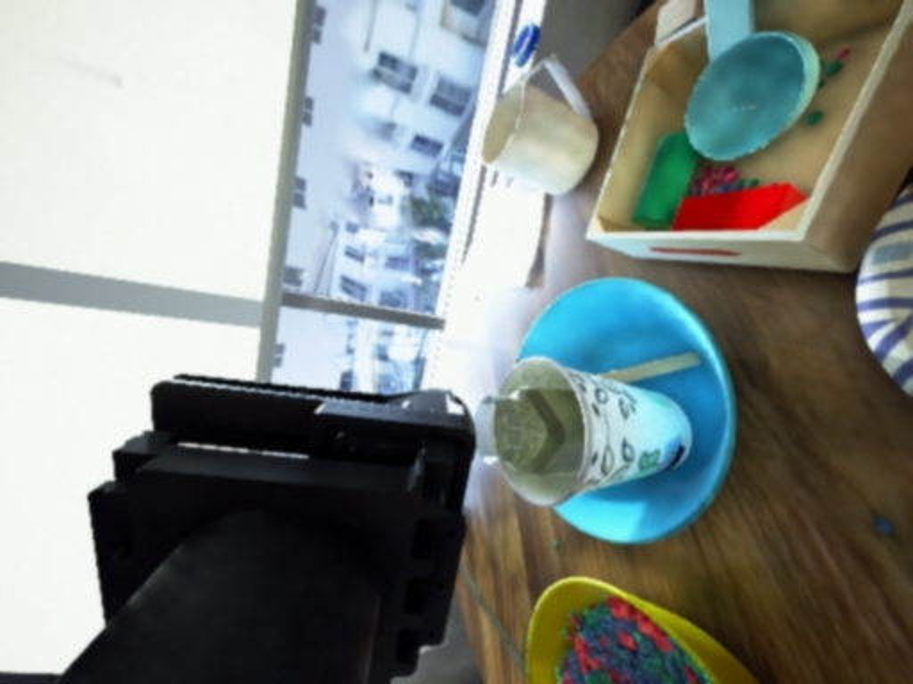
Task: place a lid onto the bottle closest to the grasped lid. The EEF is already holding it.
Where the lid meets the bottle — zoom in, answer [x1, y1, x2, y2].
[390, 350, 570, 530]
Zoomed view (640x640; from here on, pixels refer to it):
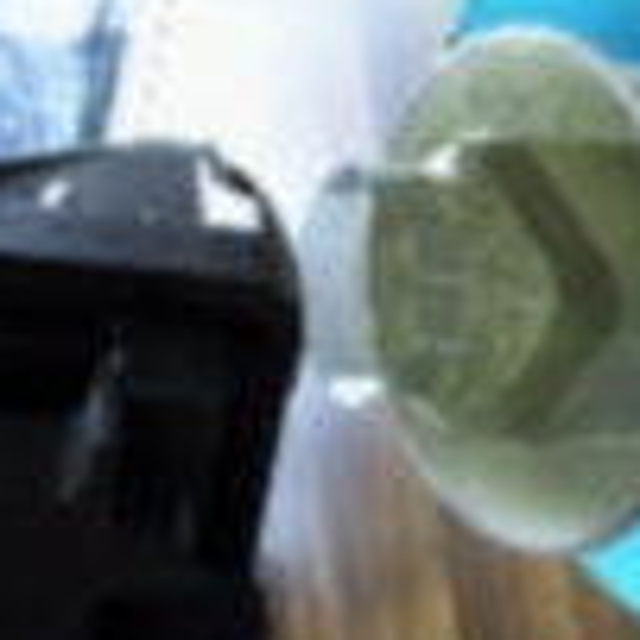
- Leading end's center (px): [223, 292]
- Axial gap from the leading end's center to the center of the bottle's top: 1.59 cm
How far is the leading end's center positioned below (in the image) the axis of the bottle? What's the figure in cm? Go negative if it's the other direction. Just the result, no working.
+0.20
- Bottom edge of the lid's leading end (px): [239, 432]
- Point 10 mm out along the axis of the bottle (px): [297, 280]
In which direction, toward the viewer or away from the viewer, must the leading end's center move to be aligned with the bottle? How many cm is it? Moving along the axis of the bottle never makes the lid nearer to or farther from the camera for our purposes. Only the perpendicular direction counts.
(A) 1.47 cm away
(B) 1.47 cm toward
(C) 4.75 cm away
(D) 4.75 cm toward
B
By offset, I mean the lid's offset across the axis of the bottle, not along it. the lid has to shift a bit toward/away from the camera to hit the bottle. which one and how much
toward, 14.7 mm
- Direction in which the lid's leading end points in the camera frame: [0.83, 0.01, 0.56]
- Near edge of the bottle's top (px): [421, 282]
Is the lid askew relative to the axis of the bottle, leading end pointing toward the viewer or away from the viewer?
Away
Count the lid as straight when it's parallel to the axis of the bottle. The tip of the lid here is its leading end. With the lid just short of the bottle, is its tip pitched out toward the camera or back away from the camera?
Back away from the camera
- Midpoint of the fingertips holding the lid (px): [159, 274]
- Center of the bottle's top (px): [351, 281]
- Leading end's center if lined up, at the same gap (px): [264, 280]
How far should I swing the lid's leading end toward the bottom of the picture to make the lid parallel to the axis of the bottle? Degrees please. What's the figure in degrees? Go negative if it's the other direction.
+9
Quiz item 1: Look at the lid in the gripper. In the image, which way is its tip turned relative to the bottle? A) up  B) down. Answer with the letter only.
A
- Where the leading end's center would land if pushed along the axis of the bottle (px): [306, 293]
